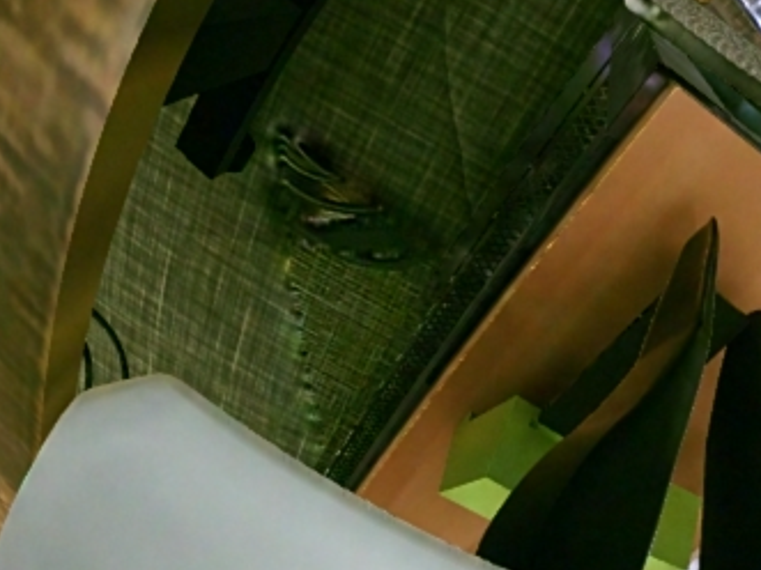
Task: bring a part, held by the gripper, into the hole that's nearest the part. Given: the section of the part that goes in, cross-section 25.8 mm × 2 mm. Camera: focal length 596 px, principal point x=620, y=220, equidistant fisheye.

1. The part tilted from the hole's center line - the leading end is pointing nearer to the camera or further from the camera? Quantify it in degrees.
Nearer, 20 deg

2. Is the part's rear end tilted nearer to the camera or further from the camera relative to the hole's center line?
Further

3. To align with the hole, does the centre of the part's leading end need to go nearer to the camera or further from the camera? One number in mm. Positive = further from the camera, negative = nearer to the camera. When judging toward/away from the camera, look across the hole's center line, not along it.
-0.4

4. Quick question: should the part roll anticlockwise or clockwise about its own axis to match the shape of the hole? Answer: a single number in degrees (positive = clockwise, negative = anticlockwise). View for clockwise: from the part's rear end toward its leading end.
0
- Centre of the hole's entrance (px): x=564, y=441
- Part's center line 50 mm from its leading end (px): x=678, y=335
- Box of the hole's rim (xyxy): [528, 418, 597, 463]
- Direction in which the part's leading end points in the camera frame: [-0.66, 0.71, 0.25]
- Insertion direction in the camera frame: [-0.61, 0.49, 0.62]
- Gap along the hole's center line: 2.0 mm
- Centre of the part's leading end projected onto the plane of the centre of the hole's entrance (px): x=564, y=440
